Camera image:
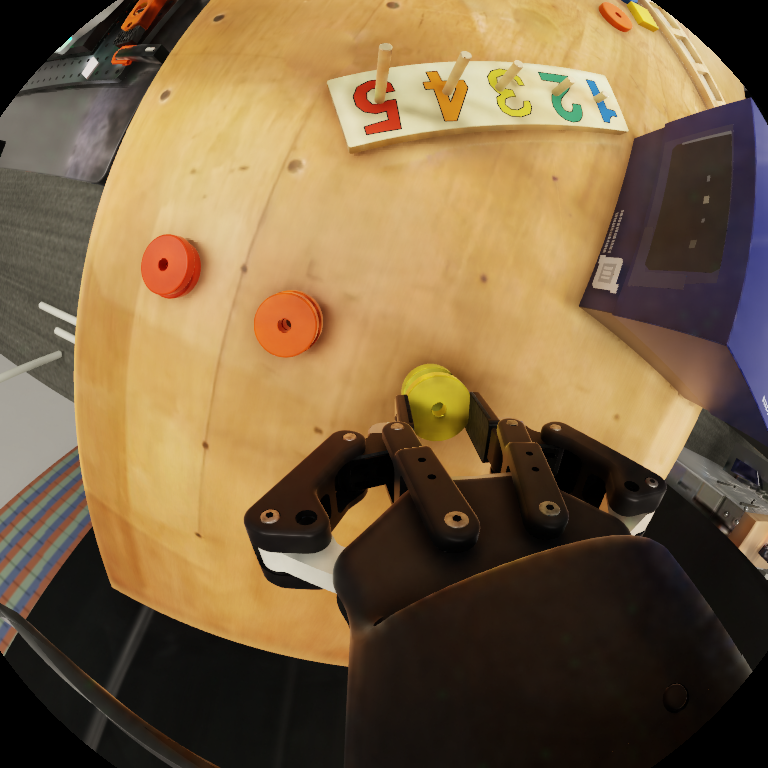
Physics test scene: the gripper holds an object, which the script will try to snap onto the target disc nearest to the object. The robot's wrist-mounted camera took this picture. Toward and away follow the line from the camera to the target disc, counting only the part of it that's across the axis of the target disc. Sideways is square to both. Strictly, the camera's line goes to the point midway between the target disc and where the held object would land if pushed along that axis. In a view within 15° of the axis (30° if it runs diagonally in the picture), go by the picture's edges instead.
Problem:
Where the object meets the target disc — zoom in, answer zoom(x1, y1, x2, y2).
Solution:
zoom(370, 330, 520, 480)
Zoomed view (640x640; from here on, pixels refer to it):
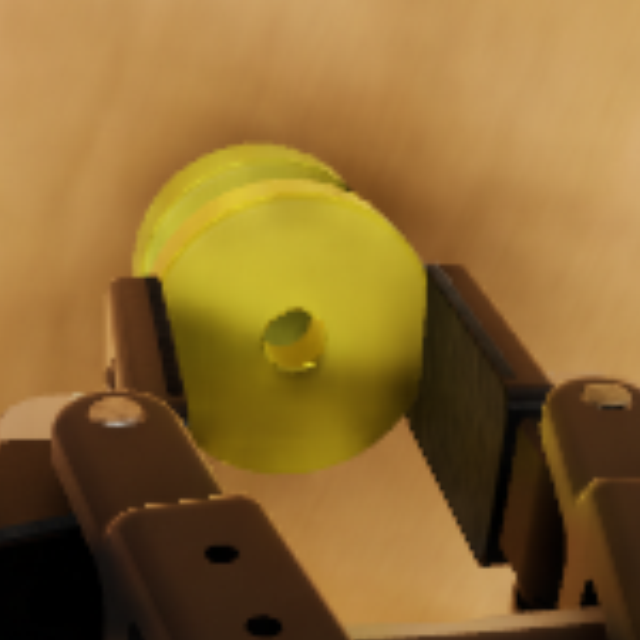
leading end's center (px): (281, 317)
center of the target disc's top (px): (264, 279)
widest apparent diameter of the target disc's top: 248 px
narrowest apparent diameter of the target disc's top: 227 px
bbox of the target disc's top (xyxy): [142, 159, 382, 392]
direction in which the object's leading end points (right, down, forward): [-0.01, -0.24, 0.97]
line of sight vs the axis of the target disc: 24 degrees
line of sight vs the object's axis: 20 degrees
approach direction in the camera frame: [-0.06, -0.31, 0.95]
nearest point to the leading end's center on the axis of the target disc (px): (298, 337)
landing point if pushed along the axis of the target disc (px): (249, 261)
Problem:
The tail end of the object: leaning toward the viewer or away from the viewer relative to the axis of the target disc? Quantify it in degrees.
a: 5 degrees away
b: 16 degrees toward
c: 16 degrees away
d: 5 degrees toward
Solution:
d
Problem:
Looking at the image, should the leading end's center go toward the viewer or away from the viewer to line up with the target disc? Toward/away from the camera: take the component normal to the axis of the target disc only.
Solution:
away
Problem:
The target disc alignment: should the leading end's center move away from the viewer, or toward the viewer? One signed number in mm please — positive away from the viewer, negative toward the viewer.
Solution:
4
